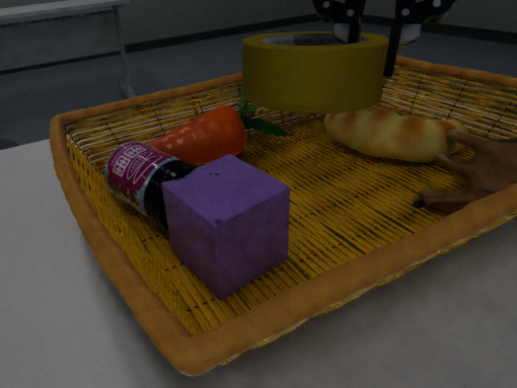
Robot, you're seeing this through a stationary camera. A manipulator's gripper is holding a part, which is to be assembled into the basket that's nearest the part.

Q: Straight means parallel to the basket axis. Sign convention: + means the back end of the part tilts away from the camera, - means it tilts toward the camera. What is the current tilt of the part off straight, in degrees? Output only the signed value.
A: +5

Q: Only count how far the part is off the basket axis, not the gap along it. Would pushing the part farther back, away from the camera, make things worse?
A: Yes

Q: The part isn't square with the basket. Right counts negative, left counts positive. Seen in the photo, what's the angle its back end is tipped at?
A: -2°

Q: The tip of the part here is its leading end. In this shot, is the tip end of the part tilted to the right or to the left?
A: It's tilted to the left.

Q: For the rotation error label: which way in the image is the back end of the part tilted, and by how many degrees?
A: Right, 2°

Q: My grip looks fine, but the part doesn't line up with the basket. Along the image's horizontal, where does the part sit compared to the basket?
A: To the left of it.

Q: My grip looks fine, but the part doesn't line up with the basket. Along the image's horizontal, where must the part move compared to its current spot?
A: To the right of it.
